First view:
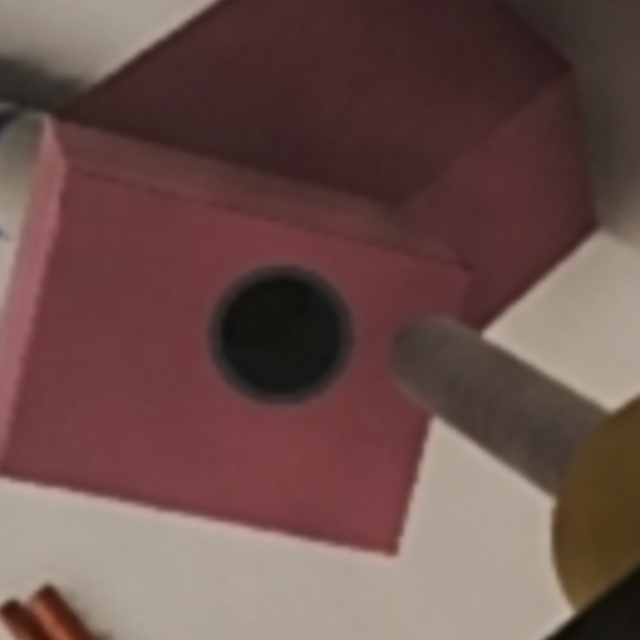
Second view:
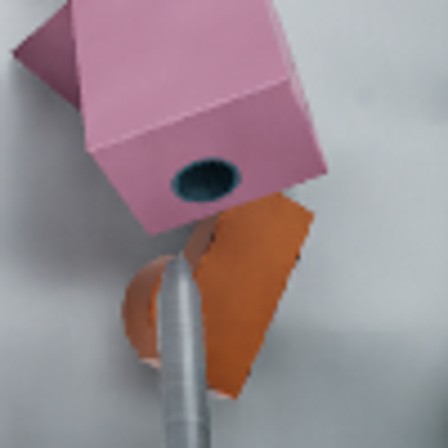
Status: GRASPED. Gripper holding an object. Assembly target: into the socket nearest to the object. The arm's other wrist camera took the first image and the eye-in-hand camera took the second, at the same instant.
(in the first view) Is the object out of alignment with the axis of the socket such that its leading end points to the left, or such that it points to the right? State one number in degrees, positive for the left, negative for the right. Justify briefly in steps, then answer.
Leading end at (409, 344)
30 mm back along its center line: (554, 437)
If it were straight, that would be at (495, 440)
The difference has a component of 59.7 px to the right
At about 17.06 px/mm, that's 59.7 / 17.06 = 3.5 mm
Its back end leans asin(3.5 / 30) = 7° that way, so its leading end points to the left
Final answer: 7

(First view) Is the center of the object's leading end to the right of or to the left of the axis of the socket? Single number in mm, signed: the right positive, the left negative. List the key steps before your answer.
Leading end at (409, 344), socket at (281, 335)
Gap along the axis ≈ 9.3 mm
Pushed straight in, it lands at (387, 320)
Its miss has a component of 106.9 px to the right
Scale that way ≈ 14.32 px/mm
Offset = 106.9 / 14.32 = 7.5 mm
Final answer: 7.5
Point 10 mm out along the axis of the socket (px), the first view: (299, 362)
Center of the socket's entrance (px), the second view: (206, 181)
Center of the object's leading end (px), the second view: (176, 259)
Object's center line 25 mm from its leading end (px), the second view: (185, 426)
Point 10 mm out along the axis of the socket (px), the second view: (217, 237)
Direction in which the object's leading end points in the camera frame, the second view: [-0.05, -0.79, 0.62]
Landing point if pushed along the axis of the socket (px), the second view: (167, 207)

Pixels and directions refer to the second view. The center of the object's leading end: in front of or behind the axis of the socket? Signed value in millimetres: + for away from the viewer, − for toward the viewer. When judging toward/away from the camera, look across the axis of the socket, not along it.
4.4

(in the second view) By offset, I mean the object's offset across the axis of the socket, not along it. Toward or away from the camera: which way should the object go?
Toward the camera

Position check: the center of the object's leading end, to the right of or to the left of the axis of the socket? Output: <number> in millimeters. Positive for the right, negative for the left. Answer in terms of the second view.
-6.1

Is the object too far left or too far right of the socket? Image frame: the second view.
left
